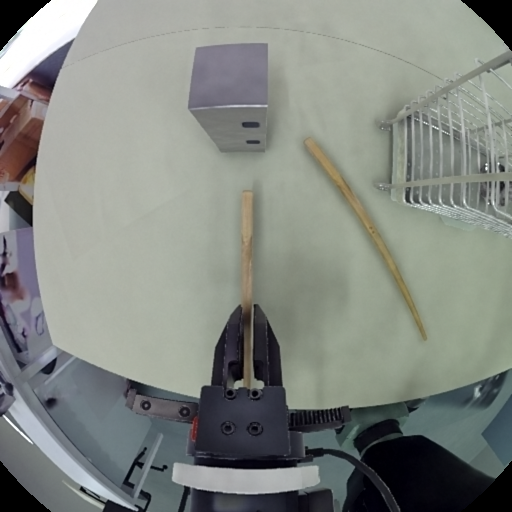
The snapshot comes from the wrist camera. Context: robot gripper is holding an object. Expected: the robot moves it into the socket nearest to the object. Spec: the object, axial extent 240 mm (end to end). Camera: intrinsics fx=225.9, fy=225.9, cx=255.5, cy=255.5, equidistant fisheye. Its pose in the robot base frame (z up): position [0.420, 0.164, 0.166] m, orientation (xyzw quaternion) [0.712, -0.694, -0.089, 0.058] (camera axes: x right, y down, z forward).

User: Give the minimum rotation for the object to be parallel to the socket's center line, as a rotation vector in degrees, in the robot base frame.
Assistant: [0, -1, 0]
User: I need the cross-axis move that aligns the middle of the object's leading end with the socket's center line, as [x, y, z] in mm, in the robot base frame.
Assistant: [0.0, -3.1, 1.4]
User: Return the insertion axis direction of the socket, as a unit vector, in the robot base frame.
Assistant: [1.00, 0.00, 0.00]
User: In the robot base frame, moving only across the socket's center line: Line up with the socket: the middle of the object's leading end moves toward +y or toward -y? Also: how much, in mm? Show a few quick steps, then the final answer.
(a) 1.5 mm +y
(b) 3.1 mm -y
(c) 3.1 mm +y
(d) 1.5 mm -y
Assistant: Move to the right ≈ 3.0 mm, along [0.00, -1.00, -0.08]
Move away from the viewer ≈ -1.6 mm, along [0.00, 0.08, -1.00]
y: 3.0 × -1.0 + -1.6 × 0.08 = -3.1 mm
=> b
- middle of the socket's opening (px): (253, 142)
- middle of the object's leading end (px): (247, 190)
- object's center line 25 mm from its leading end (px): (247, 228)
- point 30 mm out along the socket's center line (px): (252, 185)
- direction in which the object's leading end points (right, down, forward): [0.01, -0.98, -0.19]
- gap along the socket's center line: 33.4 mm
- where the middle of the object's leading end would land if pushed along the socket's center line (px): (248, 142)
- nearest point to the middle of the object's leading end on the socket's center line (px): (252, 190)
